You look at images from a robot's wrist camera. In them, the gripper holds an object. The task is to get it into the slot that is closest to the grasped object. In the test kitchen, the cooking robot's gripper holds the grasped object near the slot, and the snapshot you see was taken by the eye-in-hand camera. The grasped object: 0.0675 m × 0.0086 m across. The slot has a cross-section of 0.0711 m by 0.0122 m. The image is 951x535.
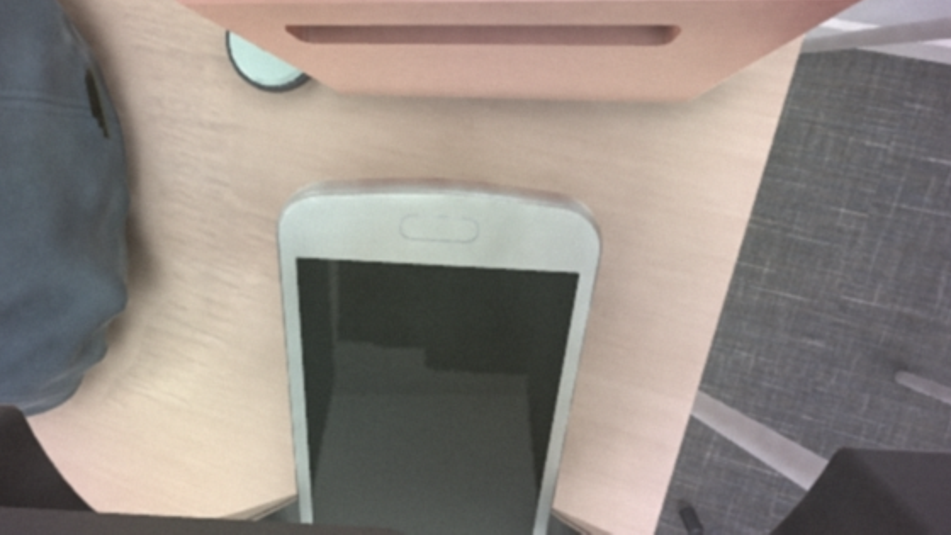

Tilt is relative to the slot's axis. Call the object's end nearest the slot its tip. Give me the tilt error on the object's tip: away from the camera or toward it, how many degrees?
Toward the camera, 19°
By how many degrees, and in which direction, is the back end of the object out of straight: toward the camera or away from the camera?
19°, away from the camera
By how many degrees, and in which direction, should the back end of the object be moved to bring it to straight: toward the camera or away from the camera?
19°, toward the camera
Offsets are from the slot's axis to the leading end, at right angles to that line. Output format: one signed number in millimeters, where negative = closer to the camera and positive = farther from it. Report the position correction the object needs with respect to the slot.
-6.0
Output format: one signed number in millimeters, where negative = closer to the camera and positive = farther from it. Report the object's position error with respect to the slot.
6.0
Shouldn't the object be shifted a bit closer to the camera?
Yes
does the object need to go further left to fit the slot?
no
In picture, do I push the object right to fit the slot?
Yes
